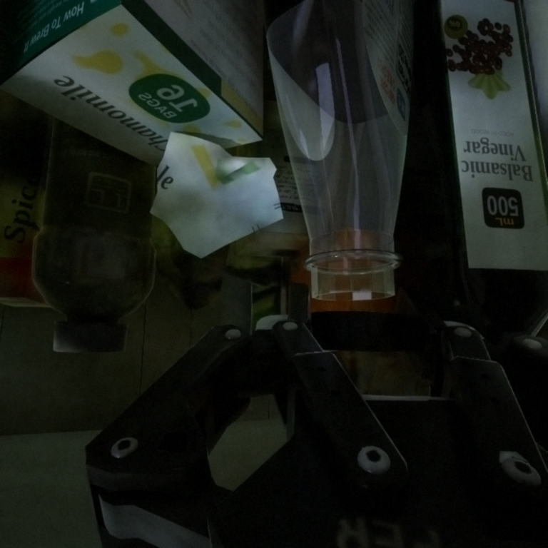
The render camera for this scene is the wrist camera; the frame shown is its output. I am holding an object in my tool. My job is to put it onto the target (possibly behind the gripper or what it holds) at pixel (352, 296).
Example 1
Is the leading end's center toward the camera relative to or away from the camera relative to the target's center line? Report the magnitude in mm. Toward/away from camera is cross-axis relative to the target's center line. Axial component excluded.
Hard to tell from this view: probably between 2.0 mm away and 17.0 mm away. A closer look or another angle would help.

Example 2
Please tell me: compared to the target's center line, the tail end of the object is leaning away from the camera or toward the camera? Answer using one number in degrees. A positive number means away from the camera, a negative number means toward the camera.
+0.7

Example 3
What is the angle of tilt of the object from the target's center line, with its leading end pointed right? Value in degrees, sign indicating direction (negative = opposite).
+0.6

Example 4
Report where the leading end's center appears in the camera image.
(353, 313)

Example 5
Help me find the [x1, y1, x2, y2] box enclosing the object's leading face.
[308, 310, 401, 316]

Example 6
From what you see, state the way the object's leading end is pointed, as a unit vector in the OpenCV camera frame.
[0.02, -0.99, 0.16]

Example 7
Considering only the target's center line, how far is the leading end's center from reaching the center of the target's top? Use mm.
6.4 mm

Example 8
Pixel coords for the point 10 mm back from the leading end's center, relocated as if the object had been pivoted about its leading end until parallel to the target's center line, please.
(354, 337)

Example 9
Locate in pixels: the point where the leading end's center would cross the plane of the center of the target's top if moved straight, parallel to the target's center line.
(353, 298)
